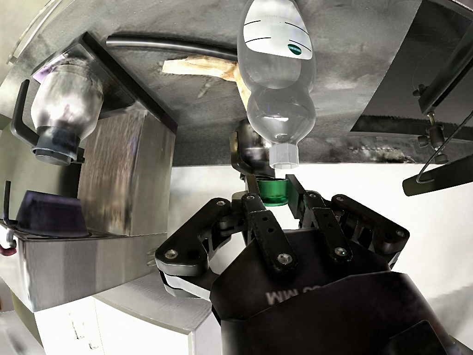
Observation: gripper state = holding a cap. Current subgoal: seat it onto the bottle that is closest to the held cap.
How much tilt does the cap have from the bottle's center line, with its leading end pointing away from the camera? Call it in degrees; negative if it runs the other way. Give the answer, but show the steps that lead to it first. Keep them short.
If it were straight, the cap would be seen about 79° from end-on
It's seen about 94° from end-on
Its rear end leans 94 - 79 = 15° further from the camera, so its leading end points nearer to the camera
Answer: -15
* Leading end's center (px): (270, 179)
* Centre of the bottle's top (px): (284, 166)
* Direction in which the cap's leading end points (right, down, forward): [-0.02, -1.00, -0.05]

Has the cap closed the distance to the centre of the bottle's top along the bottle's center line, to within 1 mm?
No
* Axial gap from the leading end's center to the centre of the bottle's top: 11.2 mm
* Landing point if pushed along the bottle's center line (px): (270, 166)
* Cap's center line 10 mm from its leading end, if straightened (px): (270, 191)
